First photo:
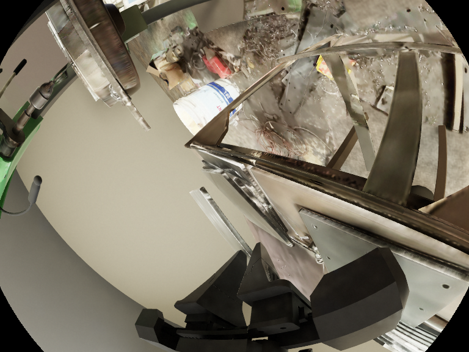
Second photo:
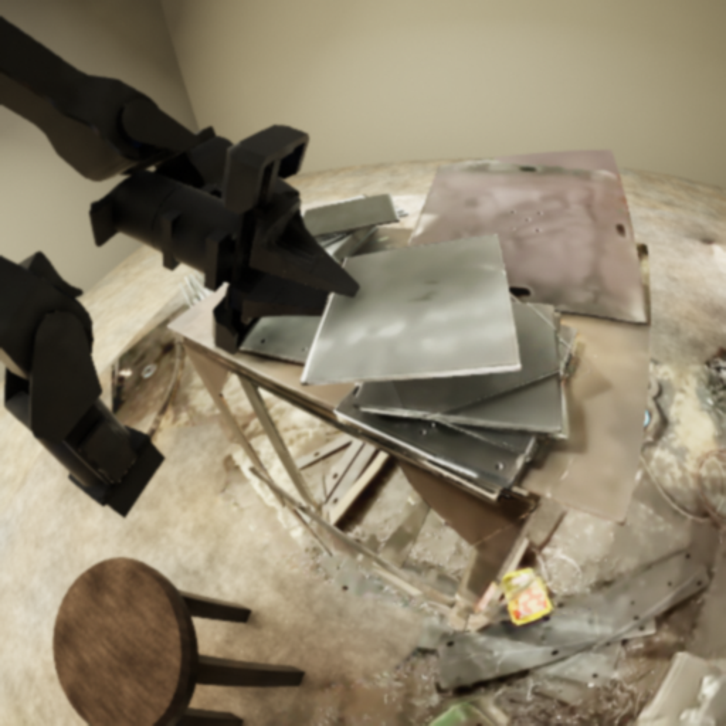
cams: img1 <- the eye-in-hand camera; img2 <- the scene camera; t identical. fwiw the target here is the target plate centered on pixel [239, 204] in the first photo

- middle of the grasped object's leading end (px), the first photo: (228, 232)
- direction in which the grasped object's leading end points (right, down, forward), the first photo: [0.76, -0.57, 0.32]
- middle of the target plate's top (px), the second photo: (468, 348)
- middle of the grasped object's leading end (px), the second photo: (412, 302)
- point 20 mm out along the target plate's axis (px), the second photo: (468, 324)
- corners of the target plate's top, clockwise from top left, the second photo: (404, 296), (554, 303), (563, 430), (351, 406)
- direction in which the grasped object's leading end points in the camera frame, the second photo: [0.32, 0.63, 0.71]
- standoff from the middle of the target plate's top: 0.0365 m
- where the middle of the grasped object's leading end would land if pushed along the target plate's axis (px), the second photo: (418, 345)
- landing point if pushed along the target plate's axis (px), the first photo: (250, 210)
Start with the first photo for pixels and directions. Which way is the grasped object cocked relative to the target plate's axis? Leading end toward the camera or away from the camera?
away
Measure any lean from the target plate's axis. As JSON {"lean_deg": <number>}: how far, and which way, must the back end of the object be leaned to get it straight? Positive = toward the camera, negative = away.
{"lean_deg": -8}
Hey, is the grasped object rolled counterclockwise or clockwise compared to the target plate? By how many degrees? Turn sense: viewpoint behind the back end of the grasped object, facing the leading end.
8° counterclockwise
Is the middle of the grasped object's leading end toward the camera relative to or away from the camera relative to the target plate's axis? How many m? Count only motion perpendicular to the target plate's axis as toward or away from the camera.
0.0324 m toward
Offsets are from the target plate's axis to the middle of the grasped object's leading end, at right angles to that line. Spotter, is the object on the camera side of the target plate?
Yes
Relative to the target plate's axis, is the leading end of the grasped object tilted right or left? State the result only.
right
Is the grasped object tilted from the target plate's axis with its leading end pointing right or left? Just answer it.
right
